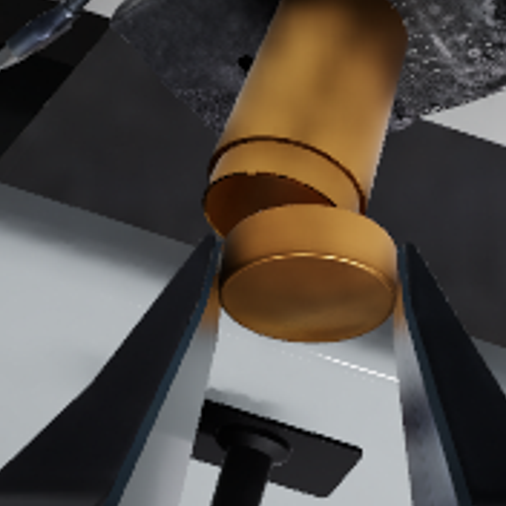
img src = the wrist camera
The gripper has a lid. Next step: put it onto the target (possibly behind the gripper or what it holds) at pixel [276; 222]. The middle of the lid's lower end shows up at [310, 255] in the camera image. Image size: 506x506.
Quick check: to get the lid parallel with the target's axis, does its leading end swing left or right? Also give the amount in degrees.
right, 11 degrees
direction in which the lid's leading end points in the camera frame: [0.00, -0.74, 0.67]
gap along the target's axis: 5.8 mm
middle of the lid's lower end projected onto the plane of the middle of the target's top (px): [317, 232]
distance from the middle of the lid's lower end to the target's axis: 8.4 mm
